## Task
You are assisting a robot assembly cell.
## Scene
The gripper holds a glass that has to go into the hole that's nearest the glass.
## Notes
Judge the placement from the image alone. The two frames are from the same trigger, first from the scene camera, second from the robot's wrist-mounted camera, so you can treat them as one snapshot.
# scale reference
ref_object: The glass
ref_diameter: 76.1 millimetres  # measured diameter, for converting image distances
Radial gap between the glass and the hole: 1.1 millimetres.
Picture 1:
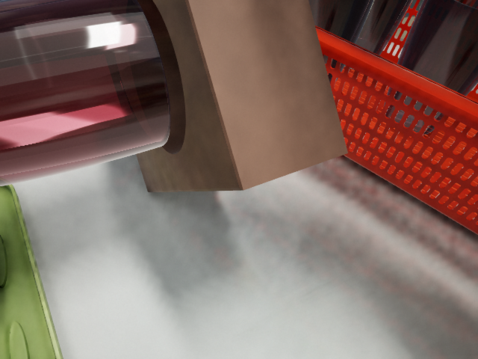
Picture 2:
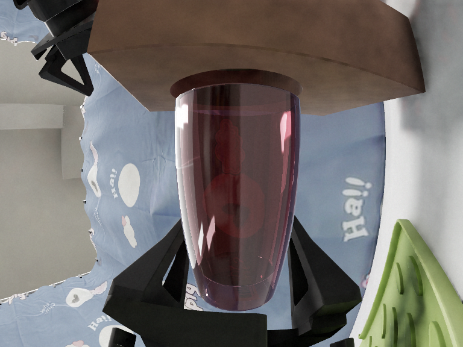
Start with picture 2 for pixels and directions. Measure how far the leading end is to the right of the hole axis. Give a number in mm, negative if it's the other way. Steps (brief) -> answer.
Leading end at (237, 104), hole at (236, 92)
Gap along the axis ≈ 6.1 mm
Pushed straight in, it lands at (237, 94)
Its miss has a component of 1.2 px right
Scale that way ≈ 1.64 px/mm
Offset = 1.2 / 1.64 = 0.7 mm
Answer: +0.7
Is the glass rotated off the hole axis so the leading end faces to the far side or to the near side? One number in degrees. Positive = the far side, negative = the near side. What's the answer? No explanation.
+2
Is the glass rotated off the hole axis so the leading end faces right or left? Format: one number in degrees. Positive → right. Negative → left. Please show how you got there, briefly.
Leading end at (237, 104)
50 mm back along its center line: (237, 185)
If it were straight, that would be at (238, 184)
The difference has a component of 1.1 px left
At about 1.63 px/mm, that's 1.1 / 1.63 = 0.7 mm
Its rear end leans asin(0.7 / 50) = 1° that way, so its leading end points right
Answer: +1
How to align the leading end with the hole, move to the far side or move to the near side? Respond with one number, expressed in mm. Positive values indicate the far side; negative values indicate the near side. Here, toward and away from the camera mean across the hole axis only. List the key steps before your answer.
Picture 2: leading end at (237, 104), hole at (236, 92)
Picture 1: leading end at (137, 71), hole at (152, 77)
Let g be the gap along the axis, d the offset away from picture 2's camera, and s the offset to the right in picture 2
s ≈ 0.7 mm
In picture 2 it looks 7.1 mm out along the axis: 0.96 g + 0.27 d = 7.1
In picture 1 it looks -4.0 mm across the axis (down is positive): -0.91 d + 0.42 s = -4.0
Solving: g = 6.1 mm, d = 4.7 mm
Answer: -4.7
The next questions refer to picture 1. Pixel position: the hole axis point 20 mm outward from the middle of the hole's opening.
(112, 85)
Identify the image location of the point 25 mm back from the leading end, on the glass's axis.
(85, 82)
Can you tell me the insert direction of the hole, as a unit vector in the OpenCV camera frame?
[0.86, -0.29, 0.42]
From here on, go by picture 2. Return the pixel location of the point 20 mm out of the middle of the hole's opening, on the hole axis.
(236, 125)
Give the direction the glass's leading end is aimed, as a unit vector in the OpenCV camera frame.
[0.00, -1.00, -0.06]
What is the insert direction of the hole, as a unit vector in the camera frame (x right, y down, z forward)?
[-0.01, -1.00, -0.10]
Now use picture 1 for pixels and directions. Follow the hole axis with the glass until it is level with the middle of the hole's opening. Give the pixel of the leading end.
(149, 69)
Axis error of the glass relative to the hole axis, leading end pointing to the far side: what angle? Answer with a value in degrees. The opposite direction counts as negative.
+2
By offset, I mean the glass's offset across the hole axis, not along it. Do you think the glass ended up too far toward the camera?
No
